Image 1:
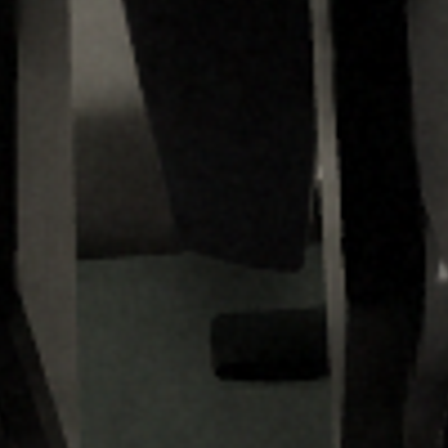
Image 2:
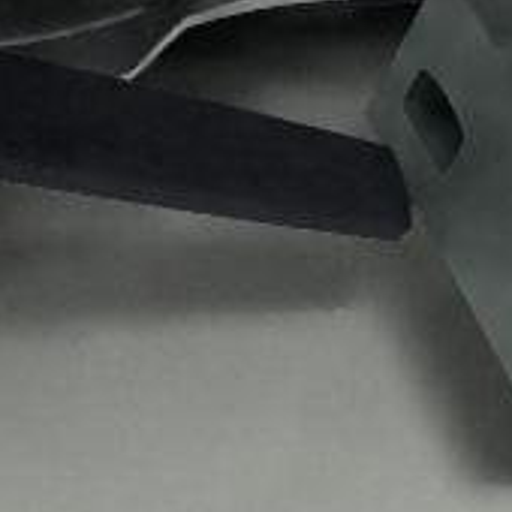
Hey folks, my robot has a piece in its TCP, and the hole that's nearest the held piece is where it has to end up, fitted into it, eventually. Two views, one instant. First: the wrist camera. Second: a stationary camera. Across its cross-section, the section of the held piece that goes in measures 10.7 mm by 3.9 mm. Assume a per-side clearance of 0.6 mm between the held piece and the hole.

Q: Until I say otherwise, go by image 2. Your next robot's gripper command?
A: Turn the piece 16° counterclockwise, as seen from its back end. Move the piece 7.6 mm up in the image and 0.8 mm closer to the camera. Then guide it straight in.
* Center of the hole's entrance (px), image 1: (291, 345)
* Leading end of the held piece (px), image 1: (243, 247)
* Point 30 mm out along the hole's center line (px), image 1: (288, 201)
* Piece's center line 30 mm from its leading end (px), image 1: (231, 89)
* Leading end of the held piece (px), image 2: (403, 195)
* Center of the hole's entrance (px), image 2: (434, 118)
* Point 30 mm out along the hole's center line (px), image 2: (144, 49)
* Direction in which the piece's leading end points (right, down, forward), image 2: [0.85, 0.16, 0.50]
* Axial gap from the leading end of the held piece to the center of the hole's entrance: 0.9 mm
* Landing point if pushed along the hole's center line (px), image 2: (411, 197)
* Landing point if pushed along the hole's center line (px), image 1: (243, 251)

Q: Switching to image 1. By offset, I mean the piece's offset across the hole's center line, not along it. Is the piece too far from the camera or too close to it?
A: Too far from the camera, by 6.9 mm.

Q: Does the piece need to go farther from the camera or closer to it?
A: Closer to the camera, by 6.9 mm.

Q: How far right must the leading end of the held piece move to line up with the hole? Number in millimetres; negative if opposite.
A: 3.2

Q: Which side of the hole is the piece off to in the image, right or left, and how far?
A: Left, 3.2 mm
